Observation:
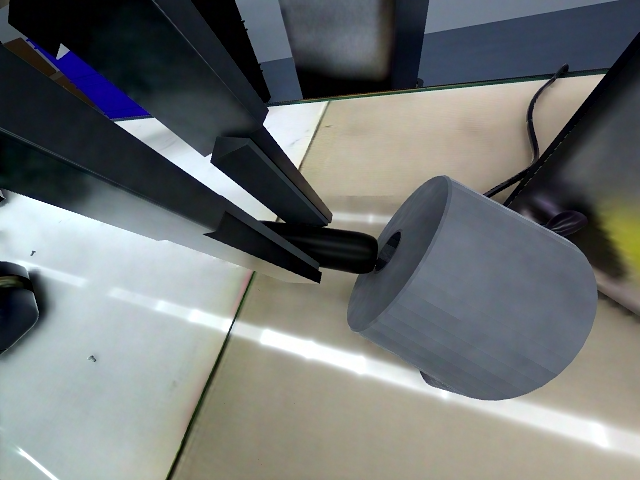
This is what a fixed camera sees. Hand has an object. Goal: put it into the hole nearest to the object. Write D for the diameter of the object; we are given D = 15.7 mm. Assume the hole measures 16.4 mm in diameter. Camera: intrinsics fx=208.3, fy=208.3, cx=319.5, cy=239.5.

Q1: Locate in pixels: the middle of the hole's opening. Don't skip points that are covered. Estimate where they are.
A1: (387, 251)

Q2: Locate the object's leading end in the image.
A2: (375, 255)

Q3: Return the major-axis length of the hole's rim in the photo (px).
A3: 45 px

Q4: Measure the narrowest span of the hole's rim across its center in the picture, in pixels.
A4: 12 px

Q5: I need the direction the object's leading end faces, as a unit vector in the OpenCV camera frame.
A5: [0.98, 0.15, -0.14]

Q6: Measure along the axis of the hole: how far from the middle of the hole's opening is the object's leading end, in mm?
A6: 3 mm

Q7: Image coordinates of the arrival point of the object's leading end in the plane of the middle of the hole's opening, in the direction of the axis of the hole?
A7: (382, 259)

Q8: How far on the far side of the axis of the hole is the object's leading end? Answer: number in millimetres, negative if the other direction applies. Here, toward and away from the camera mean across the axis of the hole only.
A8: 1

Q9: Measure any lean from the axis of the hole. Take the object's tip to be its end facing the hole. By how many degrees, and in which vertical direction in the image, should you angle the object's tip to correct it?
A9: 21° down

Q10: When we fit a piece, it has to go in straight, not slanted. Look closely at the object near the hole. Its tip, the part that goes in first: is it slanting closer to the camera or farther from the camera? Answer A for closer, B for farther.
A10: A

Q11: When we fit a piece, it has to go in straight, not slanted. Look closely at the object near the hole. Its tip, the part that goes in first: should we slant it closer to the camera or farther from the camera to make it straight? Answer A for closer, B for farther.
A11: B
